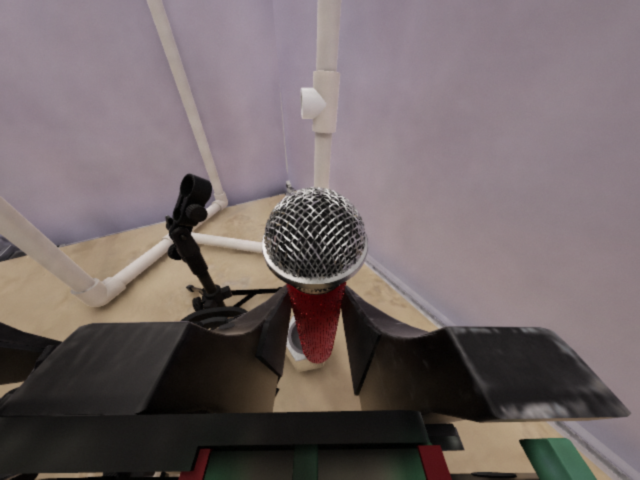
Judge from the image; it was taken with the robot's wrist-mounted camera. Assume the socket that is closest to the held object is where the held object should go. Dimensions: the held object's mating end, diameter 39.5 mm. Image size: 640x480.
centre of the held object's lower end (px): (317, 346)
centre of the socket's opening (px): (306, 334)
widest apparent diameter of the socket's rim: 33 px
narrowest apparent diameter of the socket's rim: 31 px
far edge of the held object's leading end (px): (316, 331)
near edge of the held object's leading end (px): (318, 363)
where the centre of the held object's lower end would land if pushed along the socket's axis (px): (317, 348)

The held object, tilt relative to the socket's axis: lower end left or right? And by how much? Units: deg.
right, 1°

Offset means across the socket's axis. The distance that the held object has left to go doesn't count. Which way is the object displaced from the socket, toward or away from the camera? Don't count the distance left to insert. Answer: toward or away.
toward

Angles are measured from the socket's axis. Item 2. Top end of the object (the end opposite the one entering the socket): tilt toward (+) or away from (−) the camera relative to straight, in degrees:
9°

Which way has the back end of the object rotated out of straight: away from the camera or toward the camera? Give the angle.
Toward the camera, 9°
